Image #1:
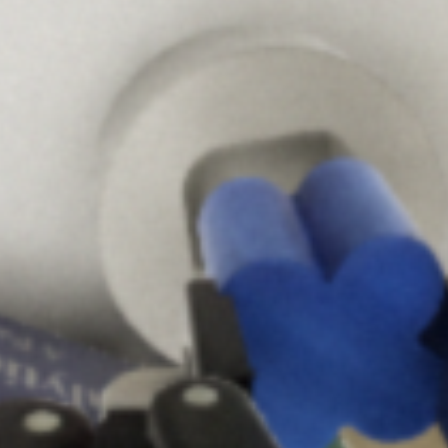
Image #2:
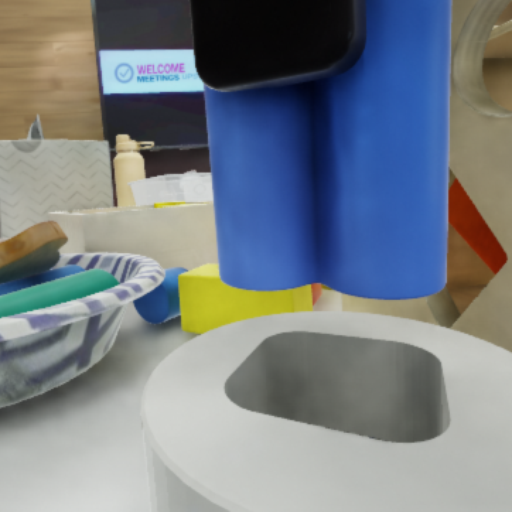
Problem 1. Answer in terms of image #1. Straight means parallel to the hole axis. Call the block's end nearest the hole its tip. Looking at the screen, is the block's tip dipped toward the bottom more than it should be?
No
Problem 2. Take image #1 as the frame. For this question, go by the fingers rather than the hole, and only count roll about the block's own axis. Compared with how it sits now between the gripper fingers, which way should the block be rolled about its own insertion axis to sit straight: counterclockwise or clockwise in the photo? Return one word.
clockwise
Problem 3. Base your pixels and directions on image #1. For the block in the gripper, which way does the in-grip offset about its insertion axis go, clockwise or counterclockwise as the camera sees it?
counterclockwise
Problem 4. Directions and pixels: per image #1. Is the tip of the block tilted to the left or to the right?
The tip is tilted to the right.
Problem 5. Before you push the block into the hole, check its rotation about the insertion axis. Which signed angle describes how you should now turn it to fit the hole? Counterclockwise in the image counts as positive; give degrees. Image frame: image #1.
-3°
